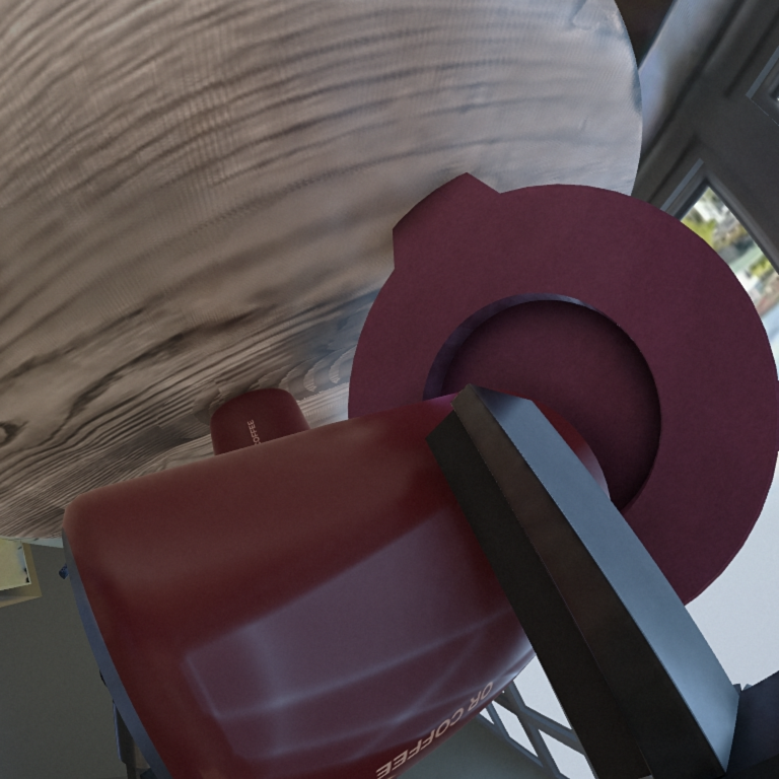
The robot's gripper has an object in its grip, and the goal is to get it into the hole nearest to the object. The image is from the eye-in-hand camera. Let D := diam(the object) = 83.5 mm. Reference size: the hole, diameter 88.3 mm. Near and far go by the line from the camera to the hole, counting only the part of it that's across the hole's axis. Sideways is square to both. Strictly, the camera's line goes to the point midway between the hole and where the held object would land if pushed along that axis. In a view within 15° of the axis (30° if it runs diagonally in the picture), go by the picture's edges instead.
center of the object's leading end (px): (484, 516)
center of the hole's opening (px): (529, 424)
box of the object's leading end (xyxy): [385, 388, 611, 625]
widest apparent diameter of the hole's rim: 257 px
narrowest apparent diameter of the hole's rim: 238 px
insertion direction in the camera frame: [0.62, -0.01, 0.78]
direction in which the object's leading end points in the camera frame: [0.62, -0.03, 0.78]
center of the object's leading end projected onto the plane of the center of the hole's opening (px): (500, 505)
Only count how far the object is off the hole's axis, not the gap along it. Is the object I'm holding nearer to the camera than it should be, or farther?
It's farther than it should be.
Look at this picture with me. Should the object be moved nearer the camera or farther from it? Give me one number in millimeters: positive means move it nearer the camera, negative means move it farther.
+23 mm
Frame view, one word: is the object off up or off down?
down
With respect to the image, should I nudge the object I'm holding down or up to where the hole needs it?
up
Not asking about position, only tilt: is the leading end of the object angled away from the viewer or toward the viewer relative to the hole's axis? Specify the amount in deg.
toward, 1 degree
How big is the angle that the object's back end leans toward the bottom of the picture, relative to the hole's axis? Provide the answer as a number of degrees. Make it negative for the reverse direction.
1
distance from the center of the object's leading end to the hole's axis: 31 mm
